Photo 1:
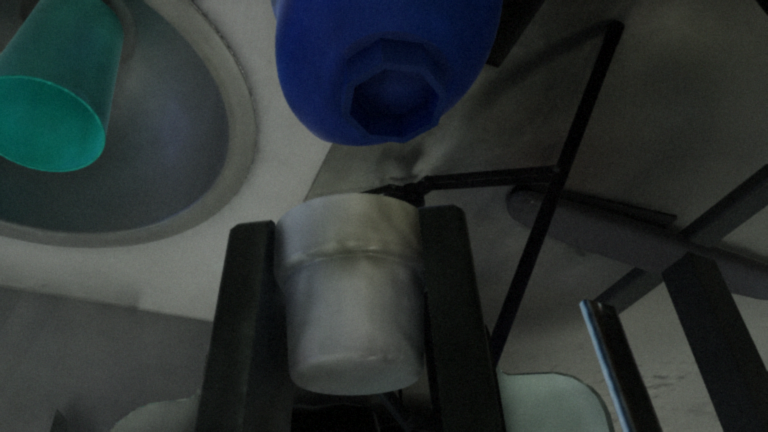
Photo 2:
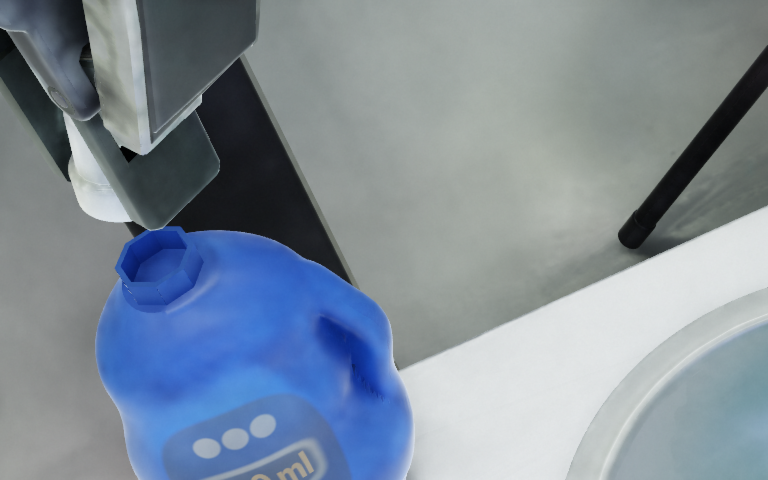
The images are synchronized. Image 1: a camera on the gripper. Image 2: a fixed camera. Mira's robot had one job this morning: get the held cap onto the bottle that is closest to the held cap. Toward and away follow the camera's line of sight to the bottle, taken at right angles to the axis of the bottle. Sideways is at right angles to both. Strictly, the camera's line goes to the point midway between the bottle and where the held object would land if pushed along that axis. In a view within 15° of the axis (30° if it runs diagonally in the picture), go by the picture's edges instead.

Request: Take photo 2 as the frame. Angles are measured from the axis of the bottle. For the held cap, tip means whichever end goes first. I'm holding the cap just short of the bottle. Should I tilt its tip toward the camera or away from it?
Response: Away from the camera.
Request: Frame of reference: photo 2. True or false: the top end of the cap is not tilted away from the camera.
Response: False
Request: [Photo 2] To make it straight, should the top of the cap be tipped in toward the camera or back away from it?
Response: It should be tipped 2 degrees in toward the camera.
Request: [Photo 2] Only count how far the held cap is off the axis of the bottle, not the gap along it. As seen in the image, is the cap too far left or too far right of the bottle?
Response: Too far right
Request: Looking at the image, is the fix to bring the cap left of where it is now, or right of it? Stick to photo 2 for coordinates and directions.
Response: The fix is to bring it left.
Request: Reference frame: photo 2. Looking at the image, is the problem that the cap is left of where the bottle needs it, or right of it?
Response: It's right of it.
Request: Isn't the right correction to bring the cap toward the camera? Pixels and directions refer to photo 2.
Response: No
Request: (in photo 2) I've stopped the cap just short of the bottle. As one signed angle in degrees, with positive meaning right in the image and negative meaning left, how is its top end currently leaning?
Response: 12°
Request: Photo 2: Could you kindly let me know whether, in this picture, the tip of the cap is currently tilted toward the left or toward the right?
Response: The tip is tilted toward the left.
